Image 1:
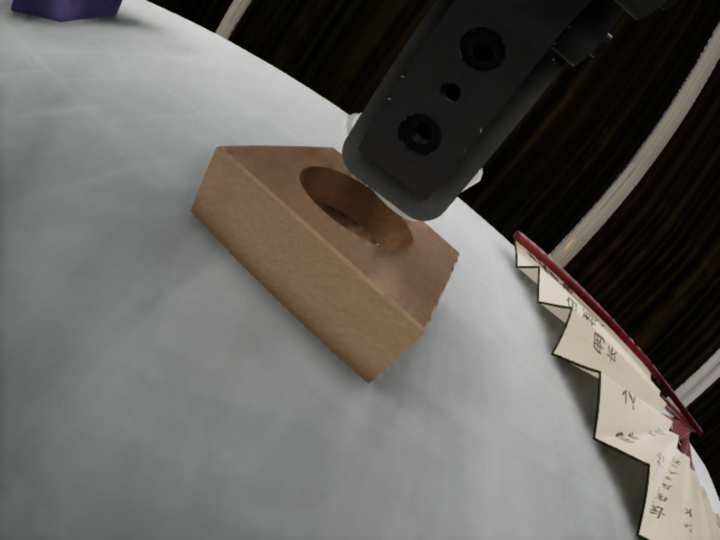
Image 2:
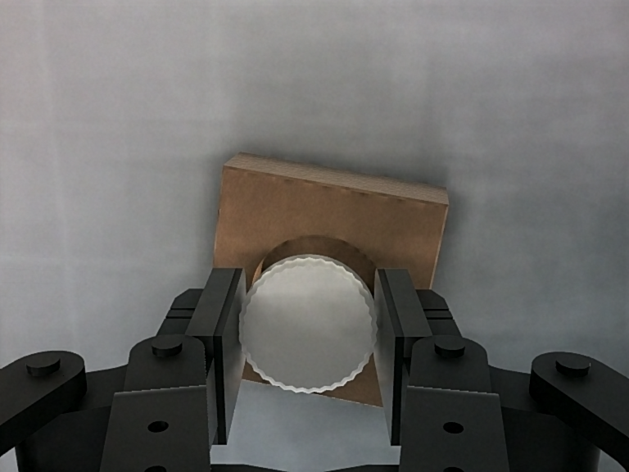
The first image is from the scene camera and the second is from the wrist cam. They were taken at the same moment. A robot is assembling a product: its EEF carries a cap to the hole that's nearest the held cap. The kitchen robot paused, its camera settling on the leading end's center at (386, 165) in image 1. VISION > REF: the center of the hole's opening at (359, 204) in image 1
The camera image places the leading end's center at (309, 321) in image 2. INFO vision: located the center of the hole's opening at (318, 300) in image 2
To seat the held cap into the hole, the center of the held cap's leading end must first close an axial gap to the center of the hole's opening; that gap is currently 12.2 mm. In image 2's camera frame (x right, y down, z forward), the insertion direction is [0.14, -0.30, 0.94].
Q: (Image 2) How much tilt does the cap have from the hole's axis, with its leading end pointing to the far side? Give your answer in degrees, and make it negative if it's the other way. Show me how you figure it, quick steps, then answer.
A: If it were straight, the cap would be seen about 26° from end-on
It's seen about 6° from end-on
Its tail end leans 26 - 6 = 20° to the near side, so its leading end points to the far side
Answer: 20
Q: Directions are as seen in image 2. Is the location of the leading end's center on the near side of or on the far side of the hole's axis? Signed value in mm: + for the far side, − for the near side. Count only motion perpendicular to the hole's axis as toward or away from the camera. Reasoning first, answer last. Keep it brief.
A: Image 2: leading end at (309, 321), hole at (318, 300)
Image 1: leading end at (386, 165), hole at (359, 204)
Let g be the gap along the axis, d the offset away from image 2's camera, and s the offset to the right in image 2
s ≈ -0.4 mm
In image 2 it looks 5.3 mm out along the axis: 0.4 g + 0.91 d = 5.3
In image 1 it looks 11.6 mm out along the axis: 0.94 g + 0.13 d - 0.3 s = 11.6
Solving: g = 12.1 mm, d = 0.5 mm
Answer: 0.5
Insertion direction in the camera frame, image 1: [-0.55, 0.69, 0.47]
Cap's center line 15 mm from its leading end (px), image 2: (309, 328)
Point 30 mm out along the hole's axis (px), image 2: (299, 355)
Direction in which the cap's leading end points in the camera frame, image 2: [0.01, 0.02, 1.00]
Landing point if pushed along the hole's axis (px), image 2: (317, 301)
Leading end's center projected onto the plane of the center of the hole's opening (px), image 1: (358, 203)
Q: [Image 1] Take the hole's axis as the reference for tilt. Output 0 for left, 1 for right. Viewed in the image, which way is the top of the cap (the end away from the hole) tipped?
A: 1
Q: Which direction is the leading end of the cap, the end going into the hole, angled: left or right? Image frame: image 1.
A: left
